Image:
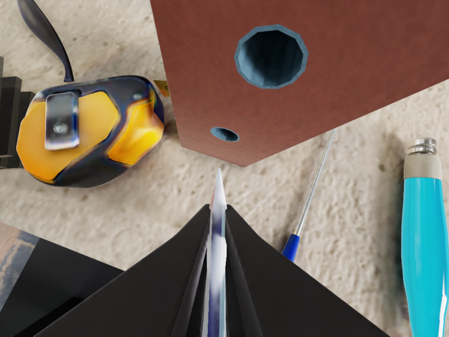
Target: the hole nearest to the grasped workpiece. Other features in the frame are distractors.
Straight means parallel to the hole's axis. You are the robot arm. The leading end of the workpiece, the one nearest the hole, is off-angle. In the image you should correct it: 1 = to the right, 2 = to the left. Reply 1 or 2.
1
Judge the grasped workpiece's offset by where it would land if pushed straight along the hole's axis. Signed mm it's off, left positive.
-1.8 mm
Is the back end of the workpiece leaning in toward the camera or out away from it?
toward
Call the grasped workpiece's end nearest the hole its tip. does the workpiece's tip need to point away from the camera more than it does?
no
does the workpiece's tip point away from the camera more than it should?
yes
